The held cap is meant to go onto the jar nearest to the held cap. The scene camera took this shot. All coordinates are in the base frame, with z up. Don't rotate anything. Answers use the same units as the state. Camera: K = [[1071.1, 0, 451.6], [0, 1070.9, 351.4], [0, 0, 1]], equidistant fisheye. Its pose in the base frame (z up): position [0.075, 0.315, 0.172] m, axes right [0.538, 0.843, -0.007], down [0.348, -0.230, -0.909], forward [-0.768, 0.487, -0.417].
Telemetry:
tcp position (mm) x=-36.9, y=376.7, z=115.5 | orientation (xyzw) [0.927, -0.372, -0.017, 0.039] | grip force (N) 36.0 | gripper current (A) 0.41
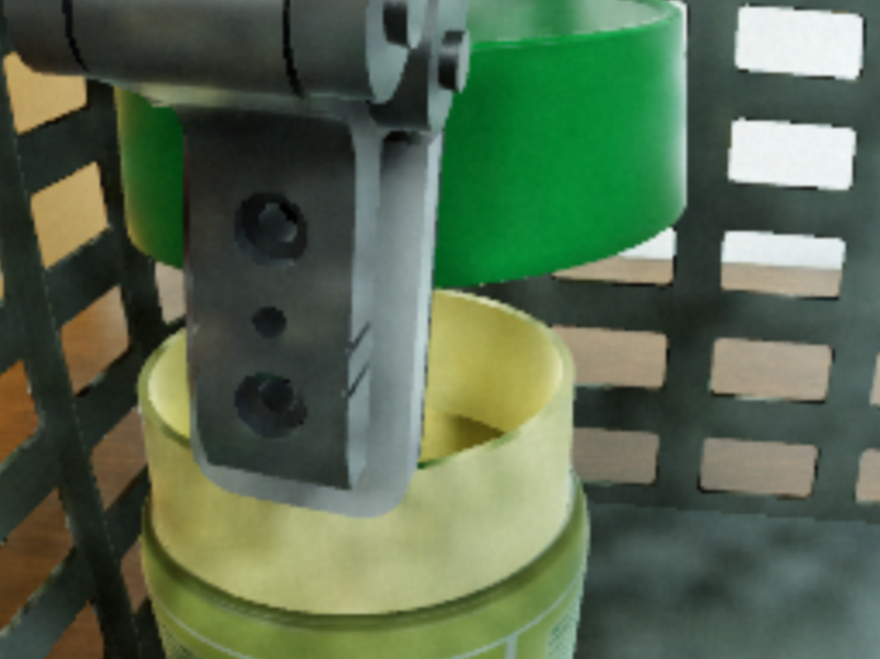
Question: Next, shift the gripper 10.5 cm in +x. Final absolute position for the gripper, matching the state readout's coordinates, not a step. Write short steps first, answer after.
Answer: Now at x=-36.9, y=376.7, z=115.5
Move by x=105.0, y=0.0, z=0.0
x: -36.9 + 105.0 = 68.1
y: 376.7 + 0.0 = 376.7
z: 115.5 + 0.0 = 115.5
So: x=68.1, y=376.7, z=115.5
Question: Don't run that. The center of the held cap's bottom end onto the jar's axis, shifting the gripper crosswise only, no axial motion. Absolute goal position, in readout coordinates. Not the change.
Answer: x=-48.5, y=374.4, z=115.5
